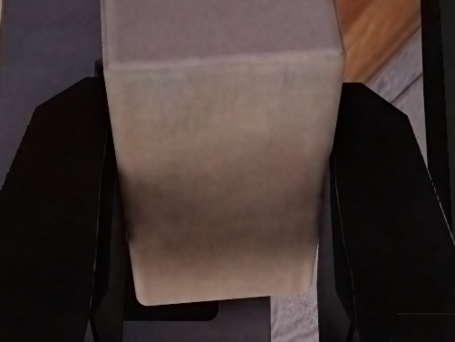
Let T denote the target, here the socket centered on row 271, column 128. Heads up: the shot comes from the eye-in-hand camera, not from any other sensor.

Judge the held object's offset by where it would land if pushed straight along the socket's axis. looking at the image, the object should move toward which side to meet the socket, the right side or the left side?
the left side

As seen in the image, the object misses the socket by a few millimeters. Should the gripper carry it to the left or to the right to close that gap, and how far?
To the left, 15.7 mm

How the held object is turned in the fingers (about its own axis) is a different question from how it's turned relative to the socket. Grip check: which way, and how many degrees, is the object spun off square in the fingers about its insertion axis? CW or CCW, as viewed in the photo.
CCW 5°

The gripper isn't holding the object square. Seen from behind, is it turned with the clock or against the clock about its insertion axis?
It's turned against the clock.

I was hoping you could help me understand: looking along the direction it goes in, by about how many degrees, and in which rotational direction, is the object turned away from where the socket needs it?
5° counterclockwise

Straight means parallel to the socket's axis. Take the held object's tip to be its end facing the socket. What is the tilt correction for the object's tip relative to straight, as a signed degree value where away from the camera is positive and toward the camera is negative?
+10°

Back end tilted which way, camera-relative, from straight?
Away from the camera.

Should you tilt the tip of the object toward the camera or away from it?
away
